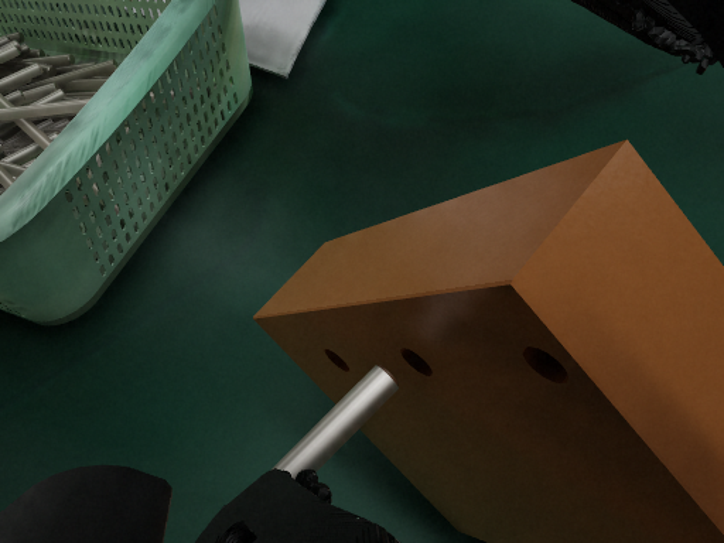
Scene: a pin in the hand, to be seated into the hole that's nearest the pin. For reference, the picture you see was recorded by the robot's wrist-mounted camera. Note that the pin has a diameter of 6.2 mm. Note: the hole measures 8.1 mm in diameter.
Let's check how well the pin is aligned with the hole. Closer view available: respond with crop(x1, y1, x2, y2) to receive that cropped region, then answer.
crop(260, 280, 510, 530)
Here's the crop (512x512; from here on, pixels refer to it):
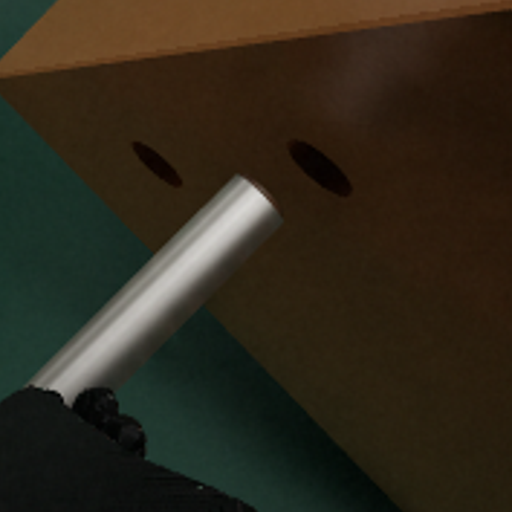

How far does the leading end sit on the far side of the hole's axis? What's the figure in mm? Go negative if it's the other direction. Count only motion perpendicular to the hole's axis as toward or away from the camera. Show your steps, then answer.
Leading end at (264, 193), hole at (319, 168)
Gap along the axis ≈ 6.8 mm
Pushed straight in, it lands at (309, 140)
Its miss has a component of 14.2 px nearer to the camera
Scale that way ≈ 3.44 px/mm
Offset = 14.2 / 3.44 = 4.1 mm
So: -4.1

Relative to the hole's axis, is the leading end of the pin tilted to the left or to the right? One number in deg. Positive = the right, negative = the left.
5

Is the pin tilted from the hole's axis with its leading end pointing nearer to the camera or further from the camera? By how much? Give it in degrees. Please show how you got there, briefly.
If it were straight, the pin would be seen about 73° from end-on
It's seen about 83° from end-on
Its back end leans 83 - 73 = 10° further from the camera, so its leading end points nearer to the camera
So: 10 deg nearer
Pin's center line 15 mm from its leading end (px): (148, 310)
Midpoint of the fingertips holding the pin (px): (8, 463)
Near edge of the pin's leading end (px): (266, 189)
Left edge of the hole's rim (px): (287, 141)
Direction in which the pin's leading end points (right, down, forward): [0.71, -0.68, 0.19]
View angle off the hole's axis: 71 deg
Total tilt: 11 deg
